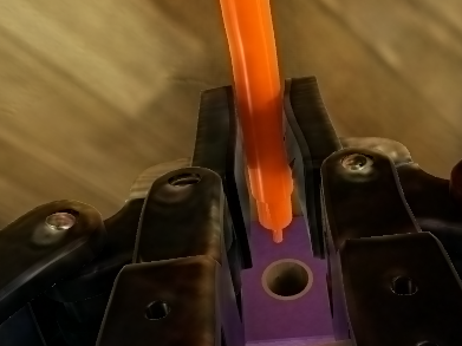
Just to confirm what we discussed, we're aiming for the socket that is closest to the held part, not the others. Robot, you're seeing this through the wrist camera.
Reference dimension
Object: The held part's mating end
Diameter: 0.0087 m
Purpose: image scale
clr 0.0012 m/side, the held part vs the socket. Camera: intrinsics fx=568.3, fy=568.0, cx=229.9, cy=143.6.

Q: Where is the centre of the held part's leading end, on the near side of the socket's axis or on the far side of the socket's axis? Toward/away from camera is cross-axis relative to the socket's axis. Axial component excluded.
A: Far side

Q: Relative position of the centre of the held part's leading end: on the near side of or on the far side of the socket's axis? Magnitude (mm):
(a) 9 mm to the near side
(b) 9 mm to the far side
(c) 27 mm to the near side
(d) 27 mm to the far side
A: b

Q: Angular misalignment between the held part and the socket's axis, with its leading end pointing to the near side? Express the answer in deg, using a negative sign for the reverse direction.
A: -1

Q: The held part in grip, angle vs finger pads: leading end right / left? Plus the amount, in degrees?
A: 0°

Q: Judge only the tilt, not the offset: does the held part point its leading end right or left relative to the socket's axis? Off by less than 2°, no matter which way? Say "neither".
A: neither
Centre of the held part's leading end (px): (278, 241)
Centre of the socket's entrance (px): (287, 278)
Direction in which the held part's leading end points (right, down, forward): [0.15, 0.76, 0.63]
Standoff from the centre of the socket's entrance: 5 mm
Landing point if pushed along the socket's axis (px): (280, 253)
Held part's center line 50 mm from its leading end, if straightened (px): (254, 86)
